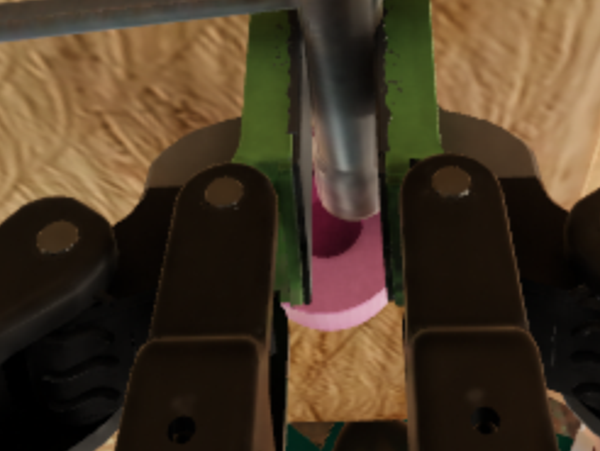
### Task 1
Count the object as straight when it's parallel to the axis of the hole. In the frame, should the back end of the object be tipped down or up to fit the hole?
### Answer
down
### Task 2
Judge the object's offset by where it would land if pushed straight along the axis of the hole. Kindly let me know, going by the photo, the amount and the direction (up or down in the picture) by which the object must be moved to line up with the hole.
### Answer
Down, 4.9 mm
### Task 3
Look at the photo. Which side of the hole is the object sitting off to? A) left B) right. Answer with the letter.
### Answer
B
